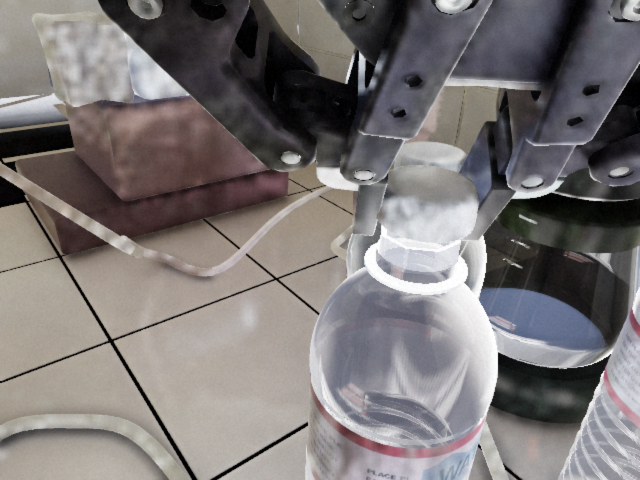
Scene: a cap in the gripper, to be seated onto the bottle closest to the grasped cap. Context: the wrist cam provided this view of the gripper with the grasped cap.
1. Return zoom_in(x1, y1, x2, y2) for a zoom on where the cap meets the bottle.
zoom_in(340, 150, 510, 320)
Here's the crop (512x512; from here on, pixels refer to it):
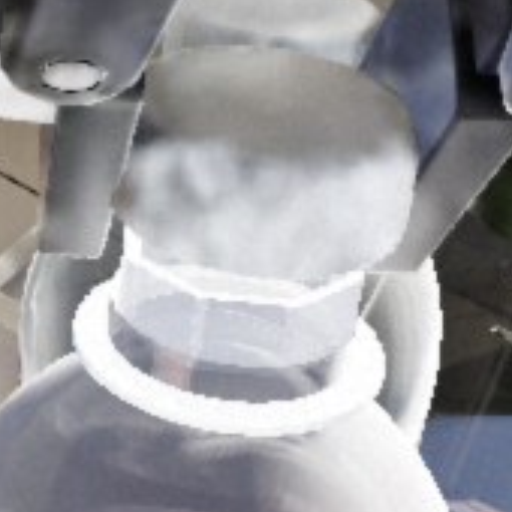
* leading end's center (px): (252, 202)
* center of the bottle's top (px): (241, 245)
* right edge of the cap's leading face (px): (404, 226)
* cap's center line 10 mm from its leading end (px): (268, 113)
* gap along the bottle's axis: 0.31 cm
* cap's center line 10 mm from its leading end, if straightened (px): (267, 111)
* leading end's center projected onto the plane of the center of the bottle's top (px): (248, 230)

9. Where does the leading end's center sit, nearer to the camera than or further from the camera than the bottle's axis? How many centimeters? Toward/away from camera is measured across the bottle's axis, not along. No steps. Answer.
0.37 cm further

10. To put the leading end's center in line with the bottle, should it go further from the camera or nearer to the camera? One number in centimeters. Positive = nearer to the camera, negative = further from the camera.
+0.37

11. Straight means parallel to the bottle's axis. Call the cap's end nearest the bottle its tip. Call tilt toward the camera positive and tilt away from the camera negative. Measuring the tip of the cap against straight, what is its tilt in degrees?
-3°

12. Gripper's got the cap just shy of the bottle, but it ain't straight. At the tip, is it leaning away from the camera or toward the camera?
Away

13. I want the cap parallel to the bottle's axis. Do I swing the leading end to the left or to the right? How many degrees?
1 degree right
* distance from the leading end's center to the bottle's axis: 0.38 cm
